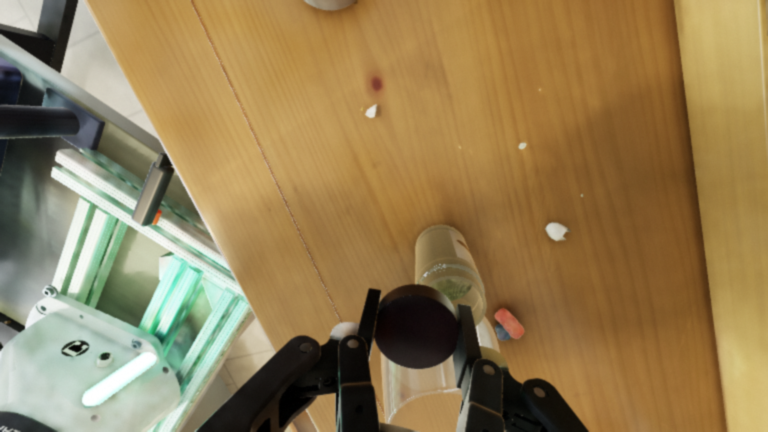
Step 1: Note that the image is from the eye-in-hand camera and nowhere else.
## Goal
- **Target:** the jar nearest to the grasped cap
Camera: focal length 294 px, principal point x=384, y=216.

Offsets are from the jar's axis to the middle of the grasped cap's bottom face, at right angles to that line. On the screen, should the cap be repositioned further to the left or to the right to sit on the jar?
It should be repositioned further to the right.
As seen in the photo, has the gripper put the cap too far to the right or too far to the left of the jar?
It has put it too far to the left.
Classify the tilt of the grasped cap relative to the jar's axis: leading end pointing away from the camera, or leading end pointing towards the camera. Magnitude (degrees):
Away, 1°
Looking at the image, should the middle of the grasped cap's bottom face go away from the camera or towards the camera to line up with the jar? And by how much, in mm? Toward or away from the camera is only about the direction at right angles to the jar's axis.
Towards, 1.1 mm
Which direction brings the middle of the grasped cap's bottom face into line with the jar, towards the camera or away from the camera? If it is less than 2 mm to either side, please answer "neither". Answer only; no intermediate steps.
neither
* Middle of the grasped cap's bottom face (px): x=415, y=320
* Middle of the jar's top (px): x=451, y=306
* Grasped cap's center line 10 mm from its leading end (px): x=415, y=331
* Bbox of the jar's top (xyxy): [418, 276, 485, 334]
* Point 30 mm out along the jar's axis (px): x=458, y=343
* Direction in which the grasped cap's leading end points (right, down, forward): [0.10, -0.27, 0.96]
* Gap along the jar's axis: 9.7 mm
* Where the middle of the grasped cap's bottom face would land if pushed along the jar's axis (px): x=415, y=309
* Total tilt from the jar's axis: 1°
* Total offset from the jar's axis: 20.5 mm
